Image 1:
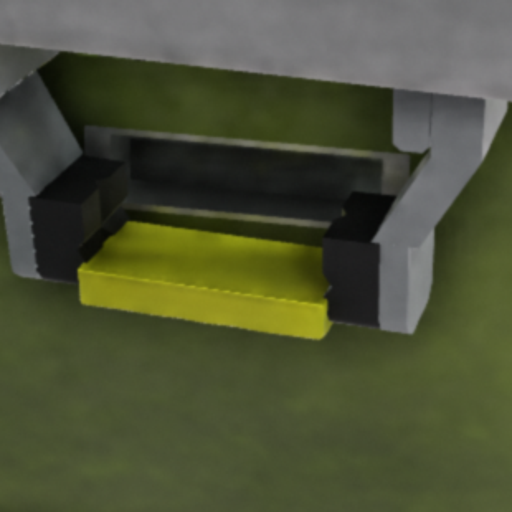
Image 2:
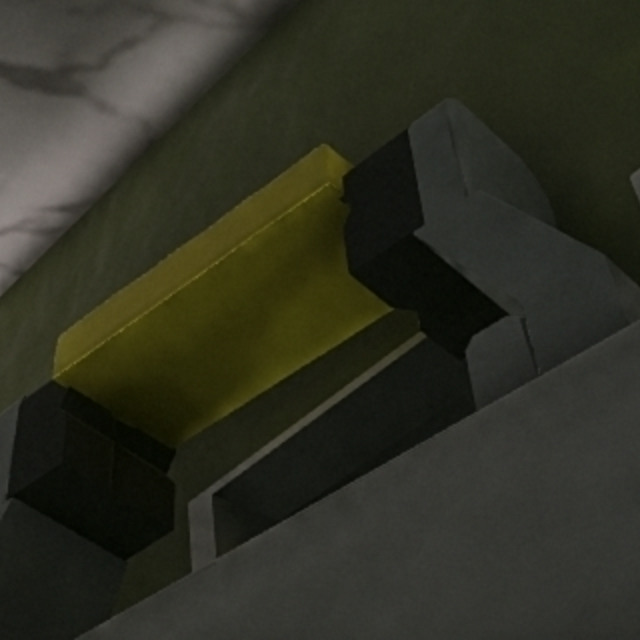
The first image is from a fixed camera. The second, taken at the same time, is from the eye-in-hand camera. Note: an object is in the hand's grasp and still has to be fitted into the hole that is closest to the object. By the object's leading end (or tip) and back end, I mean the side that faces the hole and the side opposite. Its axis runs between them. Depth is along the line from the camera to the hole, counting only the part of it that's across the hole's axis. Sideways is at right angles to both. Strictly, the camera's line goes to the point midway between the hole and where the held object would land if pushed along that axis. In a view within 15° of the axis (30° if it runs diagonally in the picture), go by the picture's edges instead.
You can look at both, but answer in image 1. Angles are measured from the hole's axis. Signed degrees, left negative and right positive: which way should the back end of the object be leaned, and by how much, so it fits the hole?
+4°

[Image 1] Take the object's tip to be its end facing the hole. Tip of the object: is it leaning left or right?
Right.

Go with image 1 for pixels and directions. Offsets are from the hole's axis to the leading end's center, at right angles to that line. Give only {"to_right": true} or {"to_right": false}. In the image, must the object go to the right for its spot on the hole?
{"to_right": false}

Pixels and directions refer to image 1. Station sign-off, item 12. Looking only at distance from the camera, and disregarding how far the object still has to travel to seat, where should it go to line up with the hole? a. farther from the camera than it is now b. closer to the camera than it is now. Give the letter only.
b

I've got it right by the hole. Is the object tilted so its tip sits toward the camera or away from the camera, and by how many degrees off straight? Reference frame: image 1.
Tip toward the camera, 7°

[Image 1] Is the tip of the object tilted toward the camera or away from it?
toward
